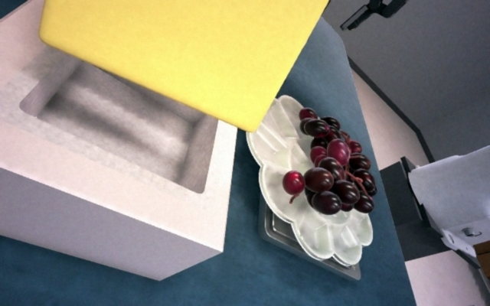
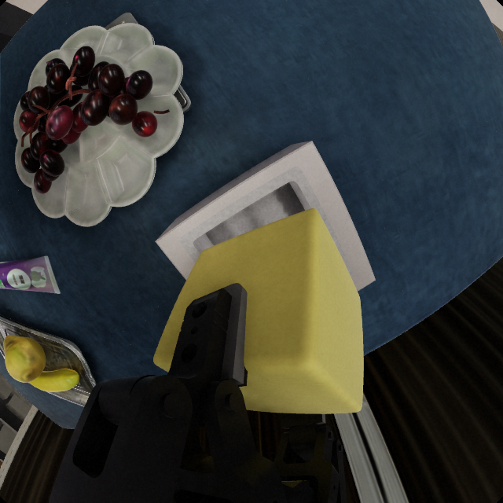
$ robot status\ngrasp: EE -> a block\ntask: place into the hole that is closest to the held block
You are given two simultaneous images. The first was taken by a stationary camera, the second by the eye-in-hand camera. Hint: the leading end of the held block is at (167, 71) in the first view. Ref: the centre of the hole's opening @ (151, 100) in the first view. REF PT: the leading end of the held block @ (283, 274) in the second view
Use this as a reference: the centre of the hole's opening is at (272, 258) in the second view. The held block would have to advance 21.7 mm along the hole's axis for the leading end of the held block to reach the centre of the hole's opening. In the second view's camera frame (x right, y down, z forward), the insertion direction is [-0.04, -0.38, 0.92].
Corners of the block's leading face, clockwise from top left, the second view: (200, 249), (315, 203), (360, 296), (264, 315)
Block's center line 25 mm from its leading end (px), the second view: (277, 311)
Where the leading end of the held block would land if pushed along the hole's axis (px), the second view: (278, 258)
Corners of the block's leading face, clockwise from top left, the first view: (34, 42), (101, 22), (230, 85), (254, 137)
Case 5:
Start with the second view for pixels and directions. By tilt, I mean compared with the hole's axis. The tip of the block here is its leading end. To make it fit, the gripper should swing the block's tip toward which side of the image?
Left
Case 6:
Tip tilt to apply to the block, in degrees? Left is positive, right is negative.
+21°
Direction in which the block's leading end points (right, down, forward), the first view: [-0.47, 0.81, 0.35]
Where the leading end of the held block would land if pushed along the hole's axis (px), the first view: (145, 101)
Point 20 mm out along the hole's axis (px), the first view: (171, 72)
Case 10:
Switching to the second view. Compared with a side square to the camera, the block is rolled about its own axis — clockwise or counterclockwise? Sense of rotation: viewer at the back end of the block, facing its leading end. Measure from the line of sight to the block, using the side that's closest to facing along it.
Counterclockwise
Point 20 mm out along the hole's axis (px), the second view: (276, 273)
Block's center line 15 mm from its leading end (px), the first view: (181, 38)
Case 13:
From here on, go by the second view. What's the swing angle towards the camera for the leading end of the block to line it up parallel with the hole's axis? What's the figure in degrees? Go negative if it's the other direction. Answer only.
-16
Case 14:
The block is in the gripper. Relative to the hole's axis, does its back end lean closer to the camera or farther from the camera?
Farther
